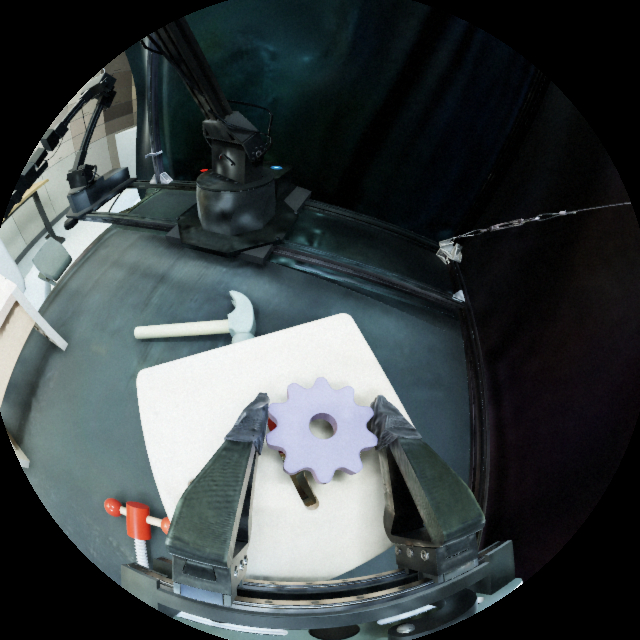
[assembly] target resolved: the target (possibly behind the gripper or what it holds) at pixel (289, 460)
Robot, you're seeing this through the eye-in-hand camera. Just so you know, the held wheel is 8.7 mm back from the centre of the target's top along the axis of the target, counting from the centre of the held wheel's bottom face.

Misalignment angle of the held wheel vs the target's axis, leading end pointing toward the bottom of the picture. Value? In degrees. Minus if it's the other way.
10.5
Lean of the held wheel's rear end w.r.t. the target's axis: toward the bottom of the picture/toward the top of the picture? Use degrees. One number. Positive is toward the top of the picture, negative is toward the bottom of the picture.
10.5
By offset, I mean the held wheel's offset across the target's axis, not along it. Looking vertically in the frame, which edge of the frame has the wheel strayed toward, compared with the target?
The top edge
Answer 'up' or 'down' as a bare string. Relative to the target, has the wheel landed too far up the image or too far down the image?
up
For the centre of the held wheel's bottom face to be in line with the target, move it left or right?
Left
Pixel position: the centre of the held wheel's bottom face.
(320, 431)
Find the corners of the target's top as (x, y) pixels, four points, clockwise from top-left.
(134, 369), (348, 310), (452, 499), (219, 609)
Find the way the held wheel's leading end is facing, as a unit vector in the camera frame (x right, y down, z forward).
[-0.15, 0.71, 0.69]
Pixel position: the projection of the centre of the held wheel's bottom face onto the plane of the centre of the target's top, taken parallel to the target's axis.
(317, 433)
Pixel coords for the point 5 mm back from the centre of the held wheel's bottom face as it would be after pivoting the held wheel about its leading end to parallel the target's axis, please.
(322, 430)
